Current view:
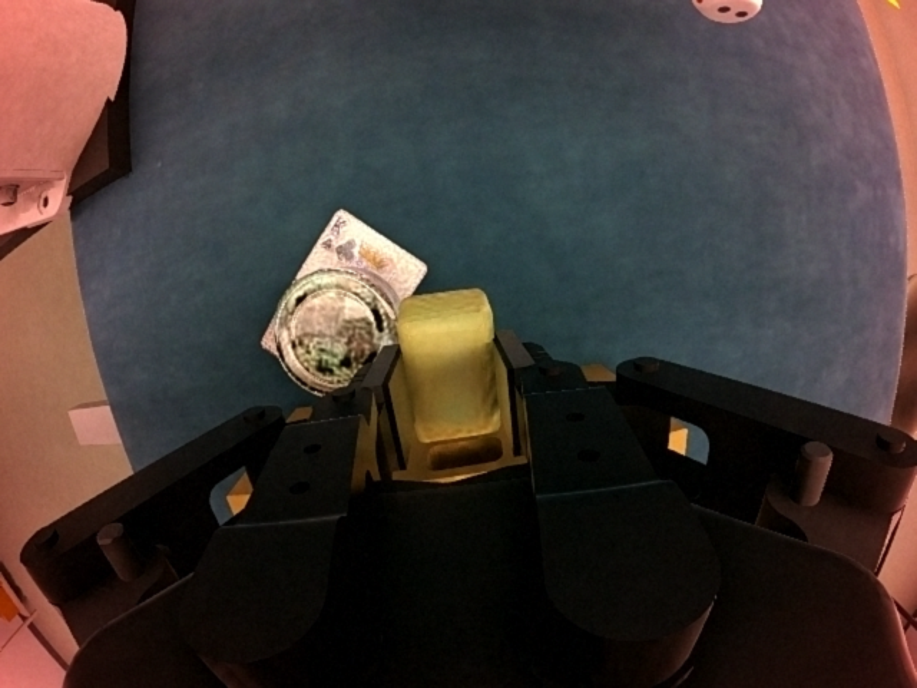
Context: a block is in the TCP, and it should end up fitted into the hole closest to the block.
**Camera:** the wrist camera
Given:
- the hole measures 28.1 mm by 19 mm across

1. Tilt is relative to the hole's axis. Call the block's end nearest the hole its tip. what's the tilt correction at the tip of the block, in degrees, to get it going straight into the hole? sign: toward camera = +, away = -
+10°
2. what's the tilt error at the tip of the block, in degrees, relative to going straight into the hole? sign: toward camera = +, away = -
-10°
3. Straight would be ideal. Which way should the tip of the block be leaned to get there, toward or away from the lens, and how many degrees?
Toward the lens, 10°
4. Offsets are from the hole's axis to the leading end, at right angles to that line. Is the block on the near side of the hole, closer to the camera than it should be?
Yes
